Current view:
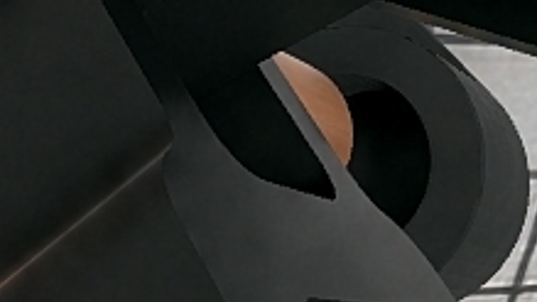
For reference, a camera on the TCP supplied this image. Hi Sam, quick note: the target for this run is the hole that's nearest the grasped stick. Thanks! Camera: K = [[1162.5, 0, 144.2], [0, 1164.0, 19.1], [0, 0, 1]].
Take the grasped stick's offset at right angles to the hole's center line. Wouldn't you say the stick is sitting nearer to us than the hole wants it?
No
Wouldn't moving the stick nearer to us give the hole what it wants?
Yes
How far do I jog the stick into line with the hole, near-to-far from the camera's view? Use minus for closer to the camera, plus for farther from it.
-8 mm
